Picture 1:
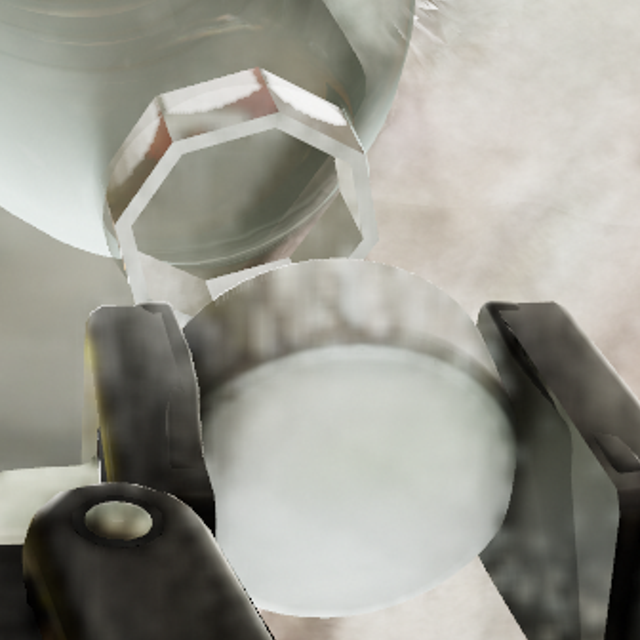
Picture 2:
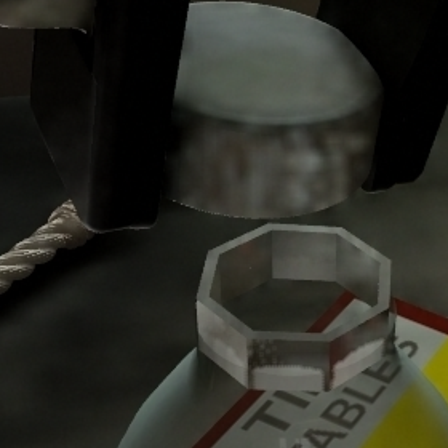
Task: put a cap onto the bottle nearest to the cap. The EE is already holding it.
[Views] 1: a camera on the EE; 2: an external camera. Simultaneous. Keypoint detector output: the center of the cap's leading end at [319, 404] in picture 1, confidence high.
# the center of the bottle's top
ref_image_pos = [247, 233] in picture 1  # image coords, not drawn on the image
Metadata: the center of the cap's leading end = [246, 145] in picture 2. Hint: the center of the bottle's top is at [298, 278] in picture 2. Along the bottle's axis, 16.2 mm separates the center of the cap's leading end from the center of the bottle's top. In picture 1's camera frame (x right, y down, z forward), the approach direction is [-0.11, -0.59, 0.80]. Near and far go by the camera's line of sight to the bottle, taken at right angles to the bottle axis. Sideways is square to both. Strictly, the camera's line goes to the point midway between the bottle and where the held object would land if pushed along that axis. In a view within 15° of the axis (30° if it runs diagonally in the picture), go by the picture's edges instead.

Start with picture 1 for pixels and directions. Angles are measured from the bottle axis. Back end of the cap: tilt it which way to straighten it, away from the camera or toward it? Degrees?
Away from the camera, 5°

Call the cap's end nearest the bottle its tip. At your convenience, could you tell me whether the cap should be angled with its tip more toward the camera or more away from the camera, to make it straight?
Toward

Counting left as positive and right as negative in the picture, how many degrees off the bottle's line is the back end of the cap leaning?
3°

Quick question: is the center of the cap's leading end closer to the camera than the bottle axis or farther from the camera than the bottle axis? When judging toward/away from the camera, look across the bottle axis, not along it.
Farther
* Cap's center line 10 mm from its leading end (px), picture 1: [339, 474]
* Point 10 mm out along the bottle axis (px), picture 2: [299, 213]
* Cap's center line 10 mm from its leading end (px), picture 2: [254, 72]
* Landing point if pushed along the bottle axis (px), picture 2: [248, 252]
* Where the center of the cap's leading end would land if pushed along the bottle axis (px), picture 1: [276, 297]

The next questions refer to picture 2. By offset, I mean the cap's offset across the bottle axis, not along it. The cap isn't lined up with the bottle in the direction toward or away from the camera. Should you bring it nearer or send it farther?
Nearer

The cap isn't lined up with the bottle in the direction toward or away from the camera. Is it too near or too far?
Too far
